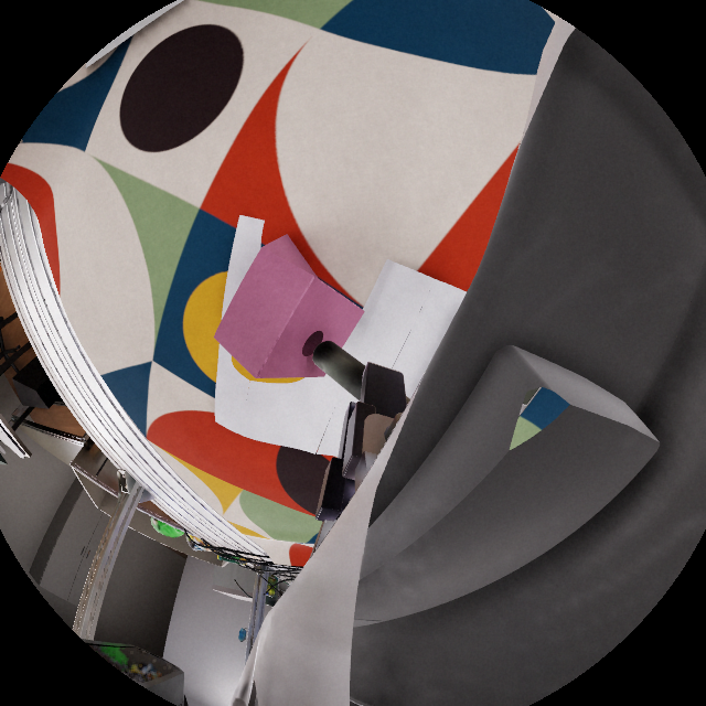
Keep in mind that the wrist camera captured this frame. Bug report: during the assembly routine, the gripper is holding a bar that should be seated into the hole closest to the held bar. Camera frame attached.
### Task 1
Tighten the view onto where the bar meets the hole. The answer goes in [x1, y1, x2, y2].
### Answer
[260, 310, 380, 430]
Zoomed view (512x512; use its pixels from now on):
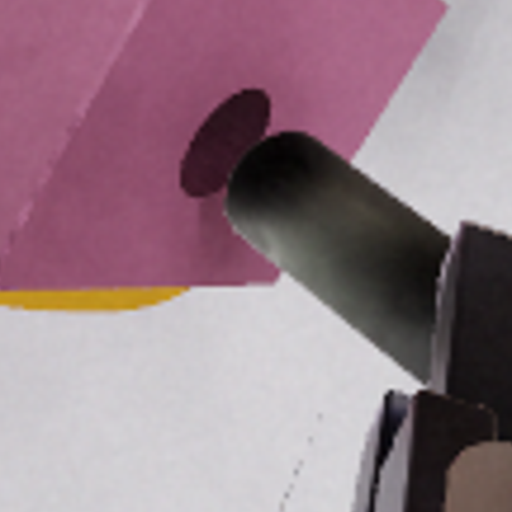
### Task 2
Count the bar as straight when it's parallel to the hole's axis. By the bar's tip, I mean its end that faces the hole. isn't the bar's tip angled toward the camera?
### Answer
no
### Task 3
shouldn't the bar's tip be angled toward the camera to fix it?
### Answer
yes
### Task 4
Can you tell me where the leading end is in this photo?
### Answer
[253, 167]
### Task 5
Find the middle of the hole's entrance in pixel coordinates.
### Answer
[226, 143]
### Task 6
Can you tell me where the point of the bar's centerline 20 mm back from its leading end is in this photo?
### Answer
[364, 254]
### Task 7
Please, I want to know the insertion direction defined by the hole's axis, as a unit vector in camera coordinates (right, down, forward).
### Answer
[-0.78, -0.54, 0.32]
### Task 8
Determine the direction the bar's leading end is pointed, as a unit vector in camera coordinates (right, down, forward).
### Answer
[-0.71, -0.52, 0.47]
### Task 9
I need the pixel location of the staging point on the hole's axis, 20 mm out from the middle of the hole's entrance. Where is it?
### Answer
[347, 230]
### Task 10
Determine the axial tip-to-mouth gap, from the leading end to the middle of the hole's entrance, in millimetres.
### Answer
4.2
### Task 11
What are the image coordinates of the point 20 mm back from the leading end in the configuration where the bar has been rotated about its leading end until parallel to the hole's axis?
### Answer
[376, 255]
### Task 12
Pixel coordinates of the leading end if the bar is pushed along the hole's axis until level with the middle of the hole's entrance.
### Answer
[229, 150]
